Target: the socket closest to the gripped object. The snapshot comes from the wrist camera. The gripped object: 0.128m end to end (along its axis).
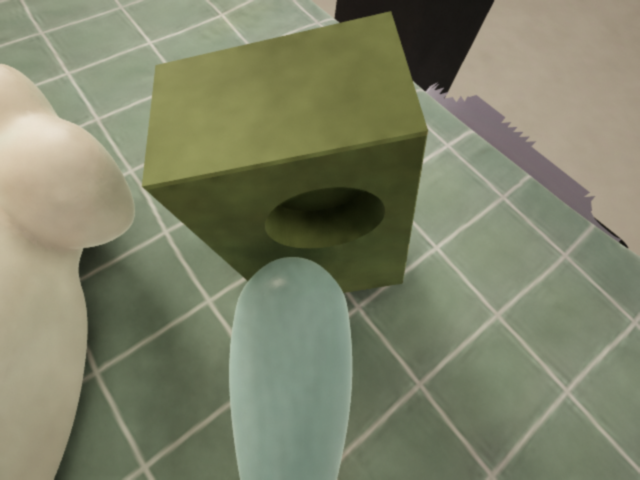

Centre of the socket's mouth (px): (323,222)
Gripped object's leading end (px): (293,259)
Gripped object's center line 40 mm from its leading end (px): (288,415)
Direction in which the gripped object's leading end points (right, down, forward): [0.00, -0.94, 0.34]
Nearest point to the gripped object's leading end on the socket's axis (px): (325,233)
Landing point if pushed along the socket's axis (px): (292,249)
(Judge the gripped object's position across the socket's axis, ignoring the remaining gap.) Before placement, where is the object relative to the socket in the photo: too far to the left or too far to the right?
It's too far to the left.
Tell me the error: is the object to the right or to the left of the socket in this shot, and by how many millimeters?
To the left, 9.1 millimeters
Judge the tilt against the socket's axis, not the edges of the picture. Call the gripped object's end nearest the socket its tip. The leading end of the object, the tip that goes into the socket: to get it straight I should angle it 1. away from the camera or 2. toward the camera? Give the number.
1
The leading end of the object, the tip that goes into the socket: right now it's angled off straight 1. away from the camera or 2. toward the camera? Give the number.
2
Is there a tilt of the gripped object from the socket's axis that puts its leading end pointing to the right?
Yes
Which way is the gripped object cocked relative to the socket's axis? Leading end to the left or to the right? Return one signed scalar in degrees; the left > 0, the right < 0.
-6.7
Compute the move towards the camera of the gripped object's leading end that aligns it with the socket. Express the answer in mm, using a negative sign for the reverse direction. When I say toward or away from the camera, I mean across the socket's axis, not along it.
+14.2
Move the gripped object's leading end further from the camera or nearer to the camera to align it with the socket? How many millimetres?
Nearer, 14.2 mm
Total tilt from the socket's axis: 8.5 degrees
